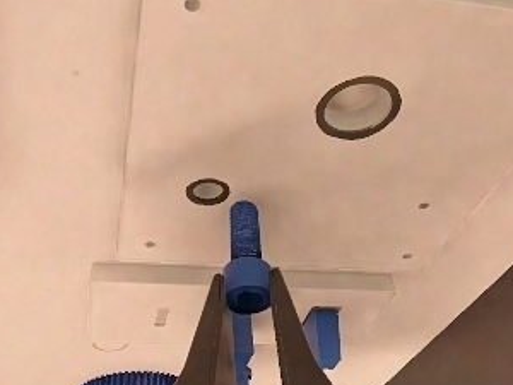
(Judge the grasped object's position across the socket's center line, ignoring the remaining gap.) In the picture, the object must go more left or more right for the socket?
More left

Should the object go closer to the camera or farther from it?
Closer

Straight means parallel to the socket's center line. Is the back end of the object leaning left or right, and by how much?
Left, 2.3°

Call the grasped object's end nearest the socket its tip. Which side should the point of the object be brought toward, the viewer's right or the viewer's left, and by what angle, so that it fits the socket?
The viewer's left, 2.3°

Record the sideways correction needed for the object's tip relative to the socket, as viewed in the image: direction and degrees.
Left, 2.3°

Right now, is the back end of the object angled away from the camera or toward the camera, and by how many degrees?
Toward the camera, 6.4 degrees

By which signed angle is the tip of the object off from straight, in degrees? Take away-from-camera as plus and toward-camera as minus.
+6.4°
